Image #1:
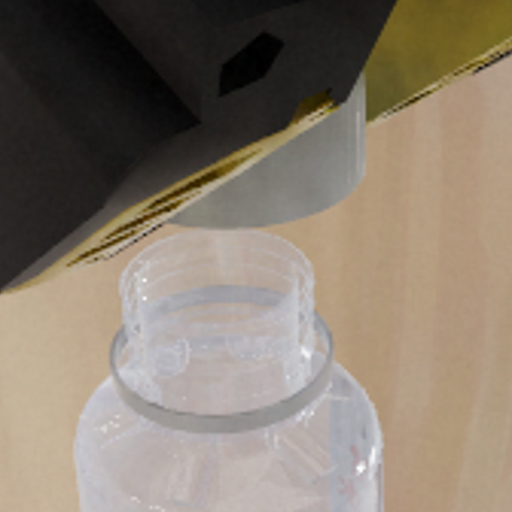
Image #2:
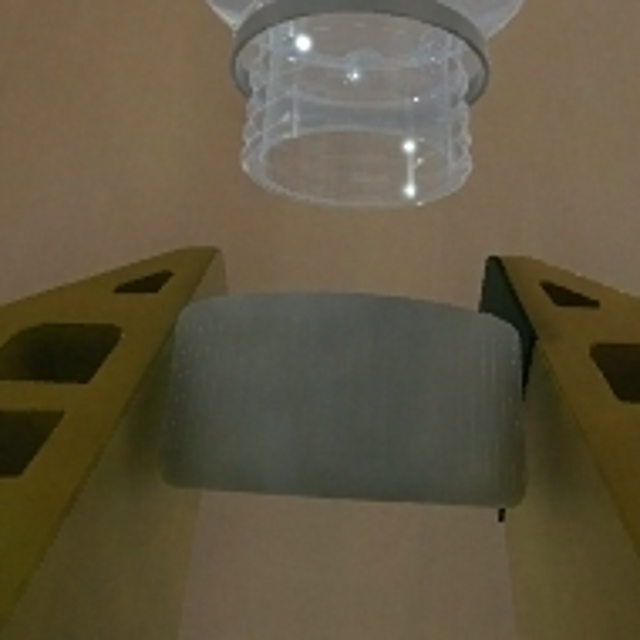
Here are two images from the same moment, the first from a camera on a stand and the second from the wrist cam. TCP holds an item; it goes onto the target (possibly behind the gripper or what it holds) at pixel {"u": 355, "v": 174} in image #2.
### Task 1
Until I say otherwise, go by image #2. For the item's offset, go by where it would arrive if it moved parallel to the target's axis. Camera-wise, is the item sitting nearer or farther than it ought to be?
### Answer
nearer

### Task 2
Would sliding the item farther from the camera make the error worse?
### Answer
No
